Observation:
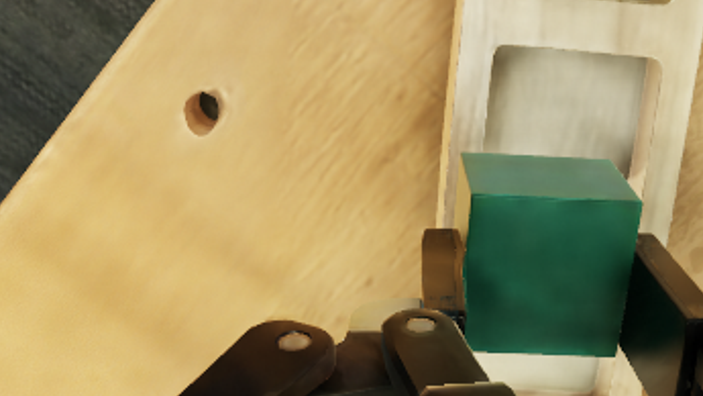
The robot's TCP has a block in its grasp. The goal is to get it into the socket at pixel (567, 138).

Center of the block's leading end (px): [527, 228]

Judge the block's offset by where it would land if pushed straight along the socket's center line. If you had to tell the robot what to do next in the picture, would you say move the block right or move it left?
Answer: I'd say move it right.
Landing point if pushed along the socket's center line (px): [518, 209]
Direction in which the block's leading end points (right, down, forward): [-0.03, -0.38, 0.92]

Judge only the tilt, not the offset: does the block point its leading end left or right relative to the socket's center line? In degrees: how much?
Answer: Left, 2°
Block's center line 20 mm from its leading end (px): [543, 271]

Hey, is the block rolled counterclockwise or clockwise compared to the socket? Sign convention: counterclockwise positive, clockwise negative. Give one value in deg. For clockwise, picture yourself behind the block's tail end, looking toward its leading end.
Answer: 1

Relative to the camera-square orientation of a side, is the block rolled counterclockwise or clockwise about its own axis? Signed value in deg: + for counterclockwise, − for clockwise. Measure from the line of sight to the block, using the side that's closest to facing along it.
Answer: -26

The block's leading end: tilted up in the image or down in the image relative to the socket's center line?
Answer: Up

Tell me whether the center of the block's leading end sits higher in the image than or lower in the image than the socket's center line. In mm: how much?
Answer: Lower, 16.8 mm

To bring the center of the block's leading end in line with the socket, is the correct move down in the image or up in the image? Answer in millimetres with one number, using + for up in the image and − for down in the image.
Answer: 16.8
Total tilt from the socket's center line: 7°
